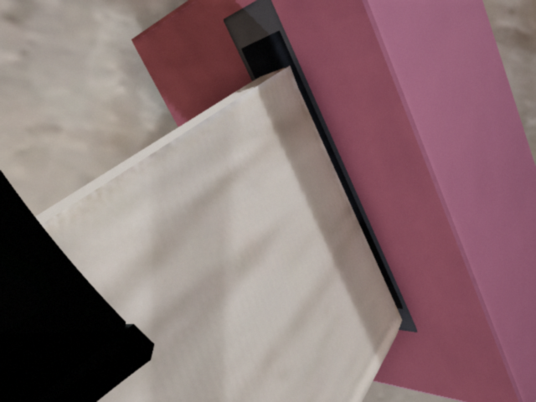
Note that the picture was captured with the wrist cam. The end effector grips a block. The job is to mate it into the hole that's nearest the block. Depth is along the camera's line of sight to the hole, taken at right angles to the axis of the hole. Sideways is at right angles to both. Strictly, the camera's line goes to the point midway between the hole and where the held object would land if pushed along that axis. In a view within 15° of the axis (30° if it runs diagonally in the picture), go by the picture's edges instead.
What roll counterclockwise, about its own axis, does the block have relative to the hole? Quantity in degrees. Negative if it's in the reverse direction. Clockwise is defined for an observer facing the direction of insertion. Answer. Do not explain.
-1

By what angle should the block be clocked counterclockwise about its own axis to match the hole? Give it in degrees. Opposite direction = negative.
+1

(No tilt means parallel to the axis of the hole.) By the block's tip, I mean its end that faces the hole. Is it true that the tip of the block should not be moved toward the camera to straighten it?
No

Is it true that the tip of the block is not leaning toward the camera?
Yes

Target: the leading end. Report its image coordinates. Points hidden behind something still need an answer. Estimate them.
[336, 206]

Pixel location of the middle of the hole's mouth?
[326, 185]

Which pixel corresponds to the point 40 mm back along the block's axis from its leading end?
[208, 355]

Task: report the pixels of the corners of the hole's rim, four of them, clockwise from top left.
[240, 48], [279, 30], [403, 309], [362, 305]

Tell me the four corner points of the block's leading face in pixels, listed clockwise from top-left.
[260, 76], [290, 64], [403, 320], [372, 318]

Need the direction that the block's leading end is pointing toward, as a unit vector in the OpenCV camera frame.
[0.53, -0.51, 0.67]

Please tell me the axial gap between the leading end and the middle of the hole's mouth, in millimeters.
2.4 mm

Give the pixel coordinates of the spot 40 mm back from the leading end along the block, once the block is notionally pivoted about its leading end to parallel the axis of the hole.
[187, 349]

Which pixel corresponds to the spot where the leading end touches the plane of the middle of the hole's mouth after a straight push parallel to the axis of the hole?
[342, 199]

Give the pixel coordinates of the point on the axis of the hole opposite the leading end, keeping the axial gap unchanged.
[319, 191]
